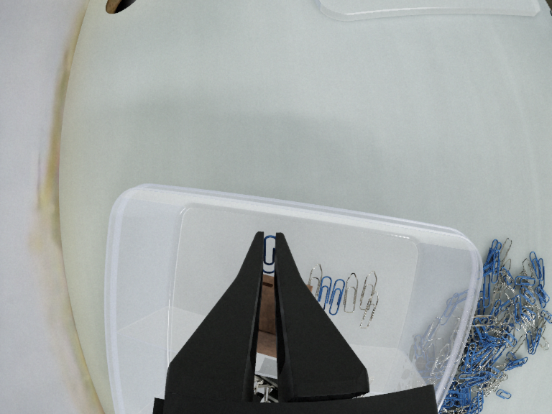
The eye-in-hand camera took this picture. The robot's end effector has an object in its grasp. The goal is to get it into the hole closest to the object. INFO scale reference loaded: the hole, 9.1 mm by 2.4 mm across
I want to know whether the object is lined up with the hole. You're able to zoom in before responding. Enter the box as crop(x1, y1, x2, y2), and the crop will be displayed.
crop(210, 210, 320, 320)
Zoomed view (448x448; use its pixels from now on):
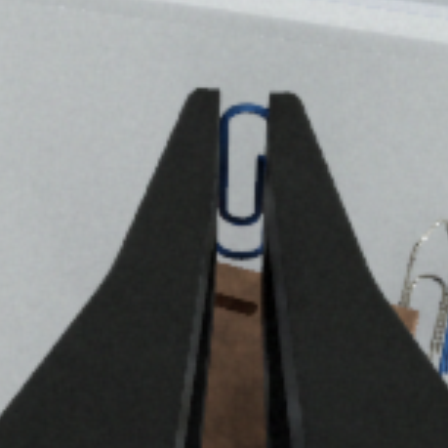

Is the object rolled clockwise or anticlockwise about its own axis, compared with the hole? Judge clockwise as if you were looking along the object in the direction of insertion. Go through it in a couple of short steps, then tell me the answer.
Across its leading end, its midline runs from (214, 257) to (263, 259)
Matched to the hole, that would run from (216, 252) to (262, 264)
So it's rolled about 14° anticlockwise
Answer: Anticlockwise

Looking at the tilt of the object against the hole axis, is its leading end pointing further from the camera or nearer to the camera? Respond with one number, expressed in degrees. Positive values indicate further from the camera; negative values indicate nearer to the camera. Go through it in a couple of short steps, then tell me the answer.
If it were straight, the object would be seen about 41° from end-on
It's seen about 37° from end-on
Its tail end leans 41 - 37 = 4° nearer to the camera, so its leading end points further from the camera
Answer: 4

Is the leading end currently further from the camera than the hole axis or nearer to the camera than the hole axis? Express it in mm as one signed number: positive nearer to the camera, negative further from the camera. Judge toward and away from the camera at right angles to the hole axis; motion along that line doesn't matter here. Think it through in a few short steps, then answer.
Leading end at (238, 258), hole at (225, 302)
Gap along the axis ≈ 13.9 mm
Pushed straight in, it lands at (236, 324)
Its miss has a component of 21.8 px nearer to the camera
Scale that way ≈ 5.63 px/mm
Offset = 21.8 / 5.63 = 3.9 mm
Answer: 3.9

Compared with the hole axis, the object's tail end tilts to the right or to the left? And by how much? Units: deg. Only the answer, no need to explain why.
0°
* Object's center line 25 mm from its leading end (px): (243, 123)
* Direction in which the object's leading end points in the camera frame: [-0.04, 0.78, 0.63]
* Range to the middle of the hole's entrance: 15.7 cm
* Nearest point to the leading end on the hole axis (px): (227, 235)
